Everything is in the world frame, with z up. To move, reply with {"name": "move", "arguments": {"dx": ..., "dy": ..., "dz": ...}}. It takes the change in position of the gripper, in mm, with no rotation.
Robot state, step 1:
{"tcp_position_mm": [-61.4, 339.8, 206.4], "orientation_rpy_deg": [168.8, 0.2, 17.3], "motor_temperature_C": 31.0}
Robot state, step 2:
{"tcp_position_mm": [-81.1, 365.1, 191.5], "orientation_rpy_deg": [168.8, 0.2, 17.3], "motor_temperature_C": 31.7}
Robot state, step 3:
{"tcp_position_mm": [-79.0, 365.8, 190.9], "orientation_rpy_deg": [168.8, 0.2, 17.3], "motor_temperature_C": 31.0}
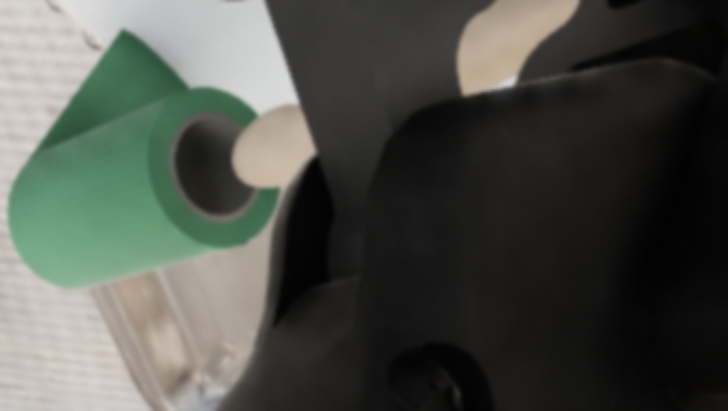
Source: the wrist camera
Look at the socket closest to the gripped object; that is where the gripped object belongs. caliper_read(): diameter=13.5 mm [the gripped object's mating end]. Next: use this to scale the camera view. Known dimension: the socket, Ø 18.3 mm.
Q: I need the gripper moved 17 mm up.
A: {"name": "move", "arguments": {"dx": 0.0, "dy": 0.0, "dz": 17.0}}
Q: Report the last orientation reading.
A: [168.8, 0.2, 17.3]
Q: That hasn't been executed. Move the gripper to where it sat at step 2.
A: {"name": "move", "arguments": {"dx": -2.1, "dy": -0.7, "dz": 0.6}}
